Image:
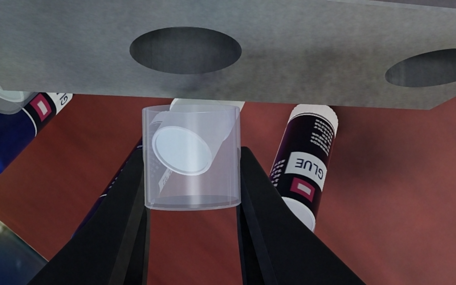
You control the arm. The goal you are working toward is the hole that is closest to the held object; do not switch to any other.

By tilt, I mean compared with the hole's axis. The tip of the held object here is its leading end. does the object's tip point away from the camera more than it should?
no
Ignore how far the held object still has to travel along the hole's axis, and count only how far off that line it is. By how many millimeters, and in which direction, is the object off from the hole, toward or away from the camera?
15.4 mm away from the camera
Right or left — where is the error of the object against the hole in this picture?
Right
